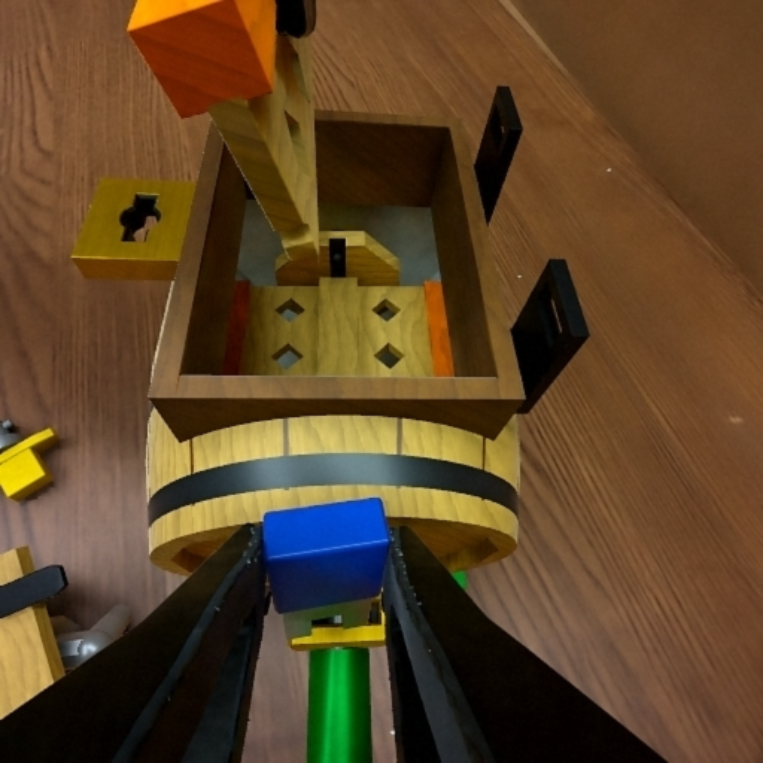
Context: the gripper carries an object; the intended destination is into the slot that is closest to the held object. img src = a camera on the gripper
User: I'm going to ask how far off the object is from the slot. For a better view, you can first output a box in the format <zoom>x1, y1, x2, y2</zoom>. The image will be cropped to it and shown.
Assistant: <zoom>200, 480, 460, 740</zoom>
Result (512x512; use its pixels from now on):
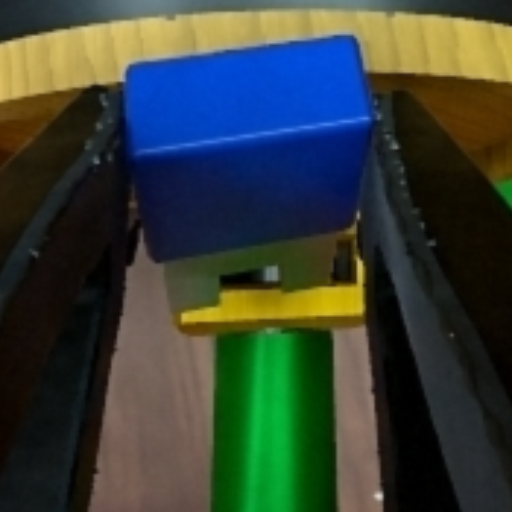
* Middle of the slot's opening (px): (276, 262)
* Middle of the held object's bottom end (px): (249, 291)
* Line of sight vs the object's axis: 18.5°
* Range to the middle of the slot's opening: 14.6 cm
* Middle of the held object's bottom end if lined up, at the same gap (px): (277, 256)
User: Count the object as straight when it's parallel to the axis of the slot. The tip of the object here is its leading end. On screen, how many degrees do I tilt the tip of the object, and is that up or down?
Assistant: 15.5°, up
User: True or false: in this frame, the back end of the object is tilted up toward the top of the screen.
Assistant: True
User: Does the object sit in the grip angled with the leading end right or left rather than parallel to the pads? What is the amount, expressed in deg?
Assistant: Left, 0.2°
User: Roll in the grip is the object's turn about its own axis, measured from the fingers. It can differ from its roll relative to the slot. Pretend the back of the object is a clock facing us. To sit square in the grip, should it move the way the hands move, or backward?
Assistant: It should move the way the hands move, 9.5°.
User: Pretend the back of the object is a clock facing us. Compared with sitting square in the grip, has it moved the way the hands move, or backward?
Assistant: It has moved backward, 9.5°.
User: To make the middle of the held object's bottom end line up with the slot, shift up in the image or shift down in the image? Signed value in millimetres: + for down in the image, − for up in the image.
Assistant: -4
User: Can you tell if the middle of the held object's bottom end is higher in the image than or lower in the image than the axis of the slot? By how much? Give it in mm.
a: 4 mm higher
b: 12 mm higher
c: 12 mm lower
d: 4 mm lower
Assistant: d
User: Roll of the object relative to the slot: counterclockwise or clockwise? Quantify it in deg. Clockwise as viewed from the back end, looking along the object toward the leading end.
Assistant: Counterclockwise, 7.5°
